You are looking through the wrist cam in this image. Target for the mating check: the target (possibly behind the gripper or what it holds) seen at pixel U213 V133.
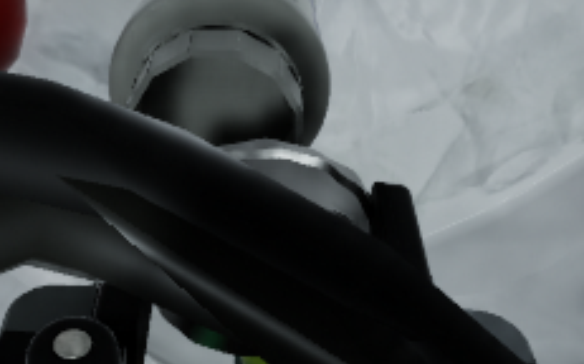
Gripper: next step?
Tilt the grasped cap's rear end 16° closer to the camera, pivoting on its leading end. Shift the grasped cap 9.8 mm left and 12.2 mm closer to the camera. Then slide it straight on.

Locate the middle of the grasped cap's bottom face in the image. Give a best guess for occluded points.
[263, 223]

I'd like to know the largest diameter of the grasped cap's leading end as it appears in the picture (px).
223 px

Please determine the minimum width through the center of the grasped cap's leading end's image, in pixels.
156 px

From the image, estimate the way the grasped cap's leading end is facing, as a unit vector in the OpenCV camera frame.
[0.06, -0.60, 0.80]

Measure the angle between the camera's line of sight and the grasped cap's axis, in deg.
46°

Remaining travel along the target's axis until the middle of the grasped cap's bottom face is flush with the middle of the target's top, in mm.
10.9 mm

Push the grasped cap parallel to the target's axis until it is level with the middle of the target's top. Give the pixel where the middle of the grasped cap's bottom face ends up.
[263, 194]

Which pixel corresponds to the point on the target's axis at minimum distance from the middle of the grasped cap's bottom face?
[210, 159]

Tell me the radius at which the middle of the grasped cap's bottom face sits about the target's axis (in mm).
15.7 mm

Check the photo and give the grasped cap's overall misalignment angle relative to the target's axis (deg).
16°
